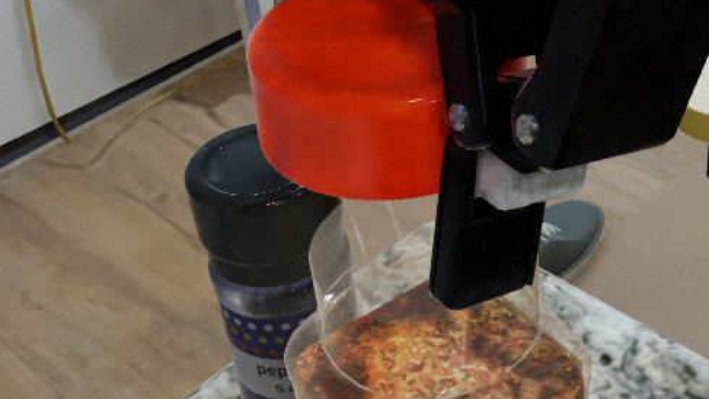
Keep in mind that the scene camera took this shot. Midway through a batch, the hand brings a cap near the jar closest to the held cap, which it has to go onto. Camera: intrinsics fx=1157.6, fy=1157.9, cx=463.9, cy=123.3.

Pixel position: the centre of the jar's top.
(423, 242)

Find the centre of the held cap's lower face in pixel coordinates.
(396, 118)

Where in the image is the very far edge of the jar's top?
(414, 173)

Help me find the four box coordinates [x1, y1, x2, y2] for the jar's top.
[308, 172, 535, 323]

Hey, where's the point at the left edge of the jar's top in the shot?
(308, 257)

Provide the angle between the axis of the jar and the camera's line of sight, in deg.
49.4°

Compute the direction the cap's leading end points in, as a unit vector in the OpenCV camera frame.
[0.06, 0.83, 0.56]

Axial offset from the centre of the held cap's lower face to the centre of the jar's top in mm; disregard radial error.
31.7 mm

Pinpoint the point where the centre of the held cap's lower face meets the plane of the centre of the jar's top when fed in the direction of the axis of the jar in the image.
(411, 234)

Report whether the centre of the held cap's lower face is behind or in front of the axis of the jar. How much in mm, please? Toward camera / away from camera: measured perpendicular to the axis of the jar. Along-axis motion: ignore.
Behind, 3.3 mm

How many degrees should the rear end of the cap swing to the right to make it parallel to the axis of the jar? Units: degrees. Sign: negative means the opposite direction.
-0.9

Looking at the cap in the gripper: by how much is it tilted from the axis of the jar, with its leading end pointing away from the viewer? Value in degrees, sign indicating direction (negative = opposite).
-1.0

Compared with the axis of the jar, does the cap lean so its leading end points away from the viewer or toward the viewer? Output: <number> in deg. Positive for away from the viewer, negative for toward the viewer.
-1.0
